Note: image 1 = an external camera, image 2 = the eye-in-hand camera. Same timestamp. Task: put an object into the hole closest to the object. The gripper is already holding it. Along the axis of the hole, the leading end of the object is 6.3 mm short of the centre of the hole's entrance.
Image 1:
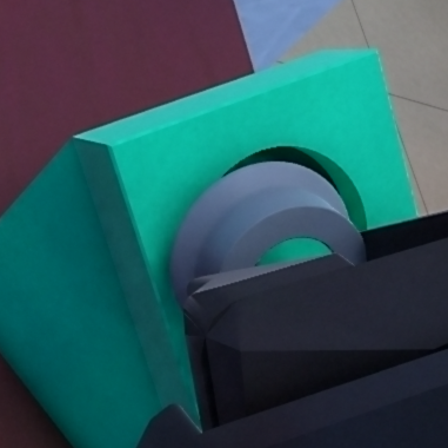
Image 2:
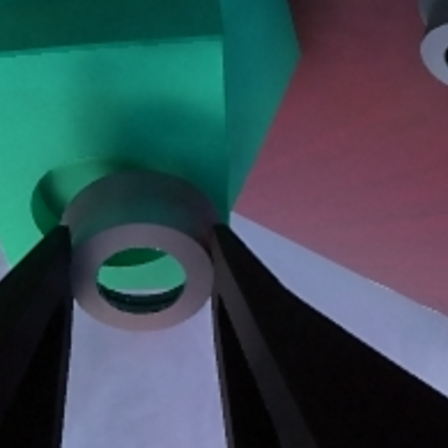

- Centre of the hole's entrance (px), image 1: [284, 241]
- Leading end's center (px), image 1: [262, 254]
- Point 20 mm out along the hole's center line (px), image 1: [331, 257]
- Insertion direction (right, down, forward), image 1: [-0.43, -0.14, 0.89]
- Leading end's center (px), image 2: [141, 239]
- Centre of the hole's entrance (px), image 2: [109, 217]
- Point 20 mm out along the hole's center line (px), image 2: [100, 284]
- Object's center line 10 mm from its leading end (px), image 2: [141, 266]
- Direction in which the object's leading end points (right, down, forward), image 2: [-0.03, -0.38, 0.92]
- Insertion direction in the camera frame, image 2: [0.03, -0.57, 0.82]
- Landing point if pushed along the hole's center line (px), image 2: [142, 220]
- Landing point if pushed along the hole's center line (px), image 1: [249, 249]
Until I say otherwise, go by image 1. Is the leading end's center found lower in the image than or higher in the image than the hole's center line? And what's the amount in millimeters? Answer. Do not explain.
3.8 mm lower
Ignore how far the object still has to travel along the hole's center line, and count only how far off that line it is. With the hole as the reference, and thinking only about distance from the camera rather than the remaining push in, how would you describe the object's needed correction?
Further from the camera
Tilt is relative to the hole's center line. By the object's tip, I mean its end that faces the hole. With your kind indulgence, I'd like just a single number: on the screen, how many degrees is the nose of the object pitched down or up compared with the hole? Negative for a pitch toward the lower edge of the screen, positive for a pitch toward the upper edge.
+12.4°
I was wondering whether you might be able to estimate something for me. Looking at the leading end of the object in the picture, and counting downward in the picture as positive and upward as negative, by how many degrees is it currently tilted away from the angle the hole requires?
-12.4°
